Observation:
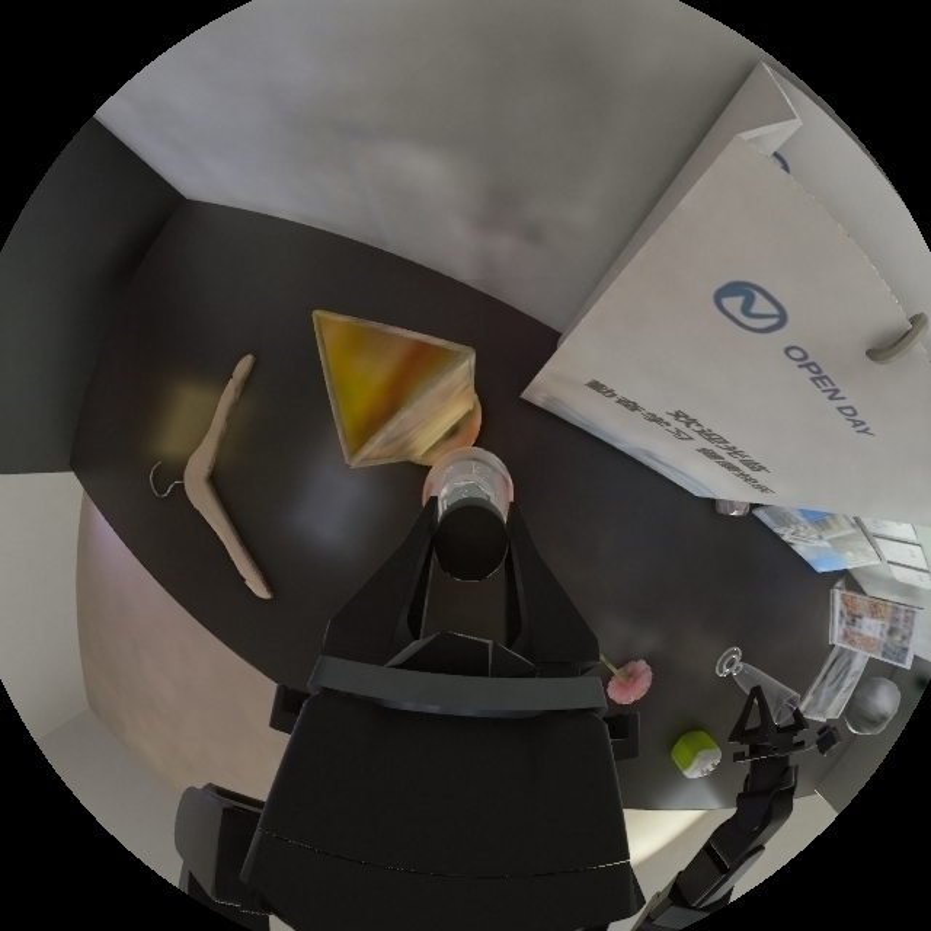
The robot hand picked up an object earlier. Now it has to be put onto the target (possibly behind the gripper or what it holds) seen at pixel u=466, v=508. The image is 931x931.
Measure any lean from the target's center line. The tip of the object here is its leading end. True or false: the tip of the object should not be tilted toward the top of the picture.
True

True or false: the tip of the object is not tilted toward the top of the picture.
False

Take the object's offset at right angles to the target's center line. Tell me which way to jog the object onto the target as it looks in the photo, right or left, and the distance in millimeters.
Left, 3 millimeters

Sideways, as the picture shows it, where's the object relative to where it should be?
Too far right

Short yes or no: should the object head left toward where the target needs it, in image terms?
Yes

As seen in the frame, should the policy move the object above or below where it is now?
Above

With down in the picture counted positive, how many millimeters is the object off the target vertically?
7 mm

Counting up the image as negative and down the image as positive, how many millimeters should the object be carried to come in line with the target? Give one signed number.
-7 mm
